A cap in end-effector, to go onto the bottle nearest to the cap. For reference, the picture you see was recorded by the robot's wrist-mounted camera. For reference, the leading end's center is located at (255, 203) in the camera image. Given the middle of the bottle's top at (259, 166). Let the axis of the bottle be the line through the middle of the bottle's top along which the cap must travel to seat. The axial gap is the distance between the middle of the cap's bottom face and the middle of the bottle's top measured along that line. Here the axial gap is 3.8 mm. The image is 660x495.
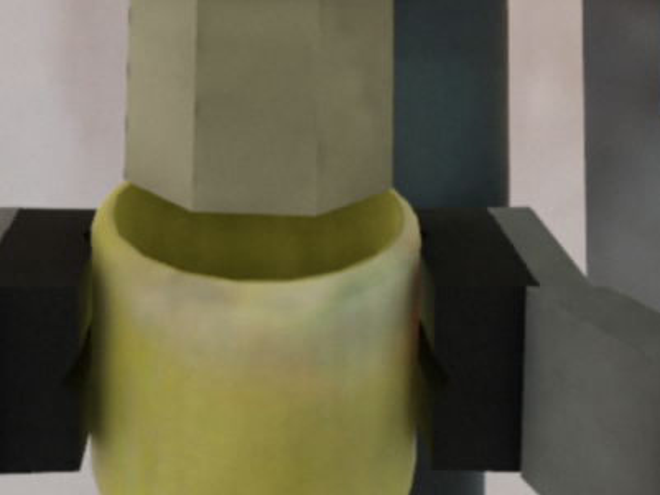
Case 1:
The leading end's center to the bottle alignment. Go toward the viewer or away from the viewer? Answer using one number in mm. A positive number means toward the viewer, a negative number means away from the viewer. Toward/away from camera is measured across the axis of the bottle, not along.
-0.1

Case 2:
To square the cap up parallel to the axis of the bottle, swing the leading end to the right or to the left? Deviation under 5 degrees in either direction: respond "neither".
neither

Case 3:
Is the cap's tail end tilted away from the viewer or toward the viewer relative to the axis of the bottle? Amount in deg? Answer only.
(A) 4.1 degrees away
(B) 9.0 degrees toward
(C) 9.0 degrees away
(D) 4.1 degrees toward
A

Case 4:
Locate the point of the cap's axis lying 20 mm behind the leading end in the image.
(253, 394)

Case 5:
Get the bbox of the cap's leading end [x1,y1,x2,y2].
[91, 146, 419, 293]

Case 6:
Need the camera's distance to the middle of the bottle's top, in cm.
8.4 cm

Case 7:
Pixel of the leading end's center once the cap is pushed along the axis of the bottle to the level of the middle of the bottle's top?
(256, 167)

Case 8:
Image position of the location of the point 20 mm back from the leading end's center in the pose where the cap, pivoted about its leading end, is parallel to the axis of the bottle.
(252, 403)
